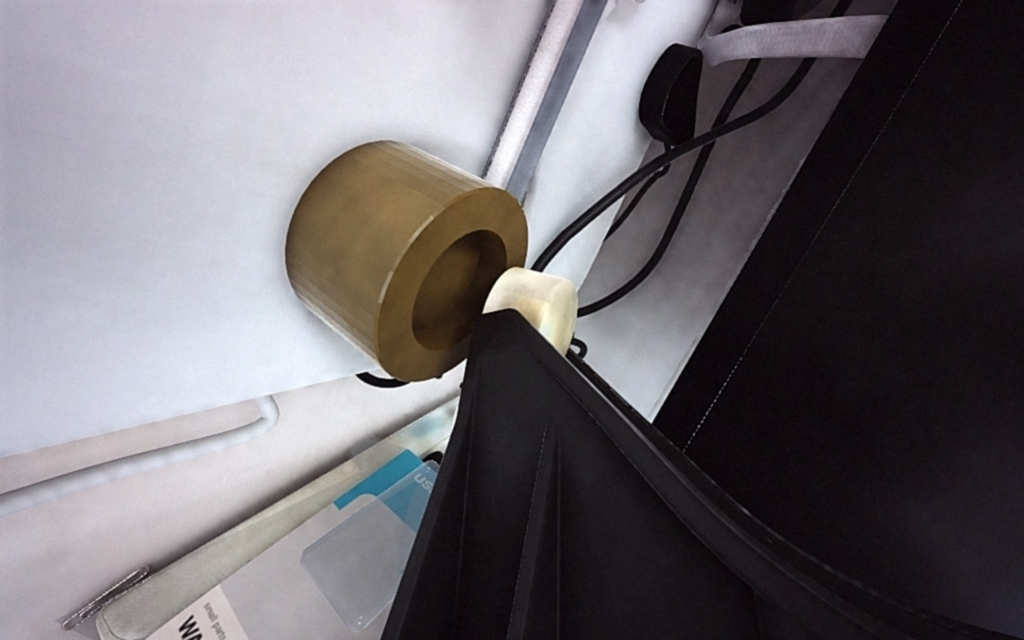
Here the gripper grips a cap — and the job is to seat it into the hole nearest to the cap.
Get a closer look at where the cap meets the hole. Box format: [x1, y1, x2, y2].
[380, 190, 590, 400]
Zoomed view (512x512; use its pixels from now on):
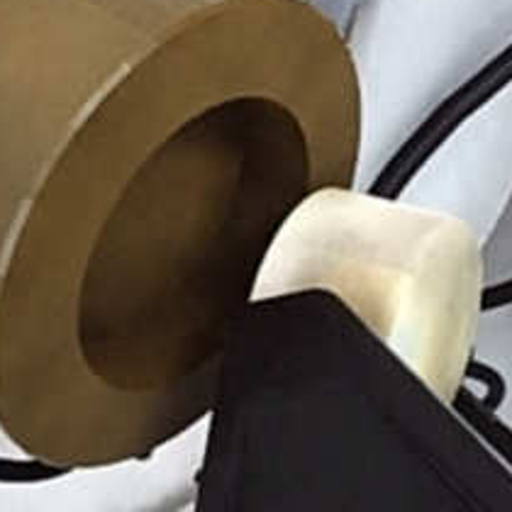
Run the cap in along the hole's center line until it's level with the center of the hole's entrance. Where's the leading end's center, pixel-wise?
[271, 289]
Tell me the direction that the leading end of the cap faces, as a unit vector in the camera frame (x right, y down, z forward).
[-0.88, -0.26, 0.41]
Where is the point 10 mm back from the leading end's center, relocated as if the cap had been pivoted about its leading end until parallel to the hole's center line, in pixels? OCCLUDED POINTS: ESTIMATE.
[371, 352]
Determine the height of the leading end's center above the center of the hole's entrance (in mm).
5.4
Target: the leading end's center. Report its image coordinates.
[305, 311]
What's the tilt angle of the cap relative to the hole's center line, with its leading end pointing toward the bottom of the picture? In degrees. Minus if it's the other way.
+14
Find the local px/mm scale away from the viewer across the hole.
5.0
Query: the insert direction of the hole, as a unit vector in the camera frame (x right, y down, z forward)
[-0.77, -0.48, 0.42]
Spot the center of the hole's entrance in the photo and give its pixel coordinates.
[203, 250]
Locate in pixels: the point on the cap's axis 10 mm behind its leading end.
[381, 333]
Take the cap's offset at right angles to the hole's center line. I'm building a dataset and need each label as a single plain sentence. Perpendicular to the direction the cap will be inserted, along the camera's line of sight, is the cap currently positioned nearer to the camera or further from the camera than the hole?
It is positioned further from the camera.
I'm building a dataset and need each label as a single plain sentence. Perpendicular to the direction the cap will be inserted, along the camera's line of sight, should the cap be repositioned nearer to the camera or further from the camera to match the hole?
It should be repositioned nearer to the camera.
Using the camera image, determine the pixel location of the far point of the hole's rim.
[268, 290]
